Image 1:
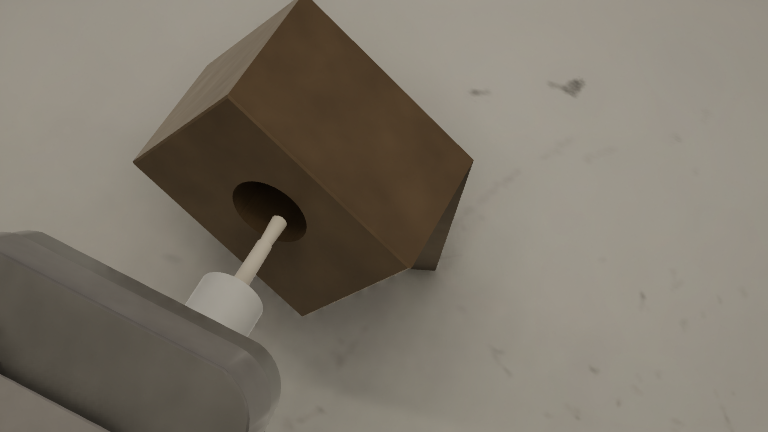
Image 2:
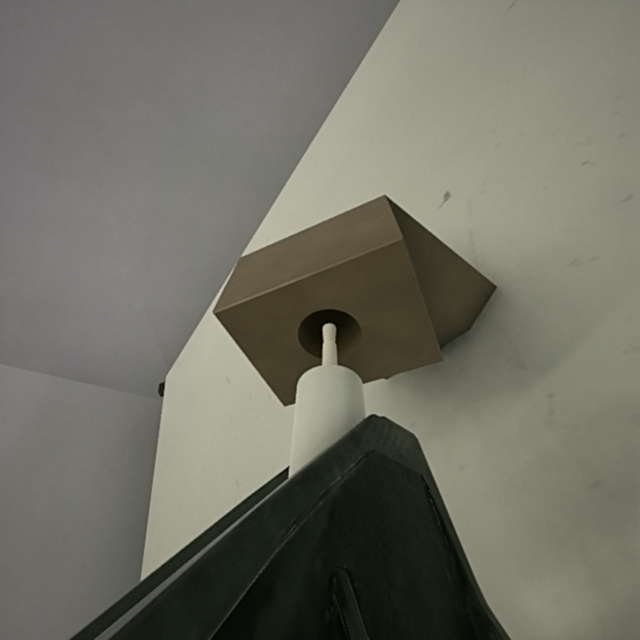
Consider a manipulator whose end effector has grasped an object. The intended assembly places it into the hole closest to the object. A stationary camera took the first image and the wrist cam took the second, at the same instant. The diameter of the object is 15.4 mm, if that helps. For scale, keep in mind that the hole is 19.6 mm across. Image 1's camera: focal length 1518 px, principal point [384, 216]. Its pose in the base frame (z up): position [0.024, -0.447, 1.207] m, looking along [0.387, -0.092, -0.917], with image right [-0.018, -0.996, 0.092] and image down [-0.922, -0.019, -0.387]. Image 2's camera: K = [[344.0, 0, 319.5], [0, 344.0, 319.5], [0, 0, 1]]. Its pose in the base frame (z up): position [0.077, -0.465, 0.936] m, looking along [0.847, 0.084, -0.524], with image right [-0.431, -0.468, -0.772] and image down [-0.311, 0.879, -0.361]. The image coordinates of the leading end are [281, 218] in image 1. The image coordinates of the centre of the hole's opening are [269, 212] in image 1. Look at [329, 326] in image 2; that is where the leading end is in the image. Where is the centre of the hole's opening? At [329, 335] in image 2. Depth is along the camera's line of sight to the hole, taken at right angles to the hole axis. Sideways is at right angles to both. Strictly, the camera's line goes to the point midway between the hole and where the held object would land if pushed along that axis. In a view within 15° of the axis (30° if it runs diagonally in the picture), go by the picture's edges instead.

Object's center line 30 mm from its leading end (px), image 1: [221, 313]
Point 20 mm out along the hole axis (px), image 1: [228, 272]
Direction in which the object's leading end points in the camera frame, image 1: [0.40, -0.70, 0.59]
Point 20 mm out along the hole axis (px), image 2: [328, 383]
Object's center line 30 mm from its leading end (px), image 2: [330, 406]
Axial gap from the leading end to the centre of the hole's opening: 2 mm
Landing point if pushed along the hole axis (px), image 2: [329, 322]
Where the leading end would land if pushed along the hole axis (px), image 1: [285, 211]
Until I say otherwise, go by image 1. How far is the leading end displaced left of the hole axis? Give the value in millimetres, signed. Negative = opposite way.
-3
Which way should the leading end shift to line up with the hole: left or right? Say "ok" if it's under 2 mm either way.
Left
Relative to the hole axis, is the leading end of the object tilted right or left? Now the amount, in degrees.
Left, 1 degree
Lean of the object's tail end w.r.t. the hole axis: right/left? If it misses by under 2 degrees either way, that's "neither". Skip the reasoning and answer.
neither
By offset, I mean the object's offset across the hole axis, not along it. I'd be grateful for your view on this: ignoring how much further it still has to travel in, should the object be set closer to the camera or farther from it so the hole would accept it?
farther
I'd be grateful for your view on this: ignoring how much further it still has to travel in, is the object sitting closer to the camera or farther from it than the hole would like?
closer
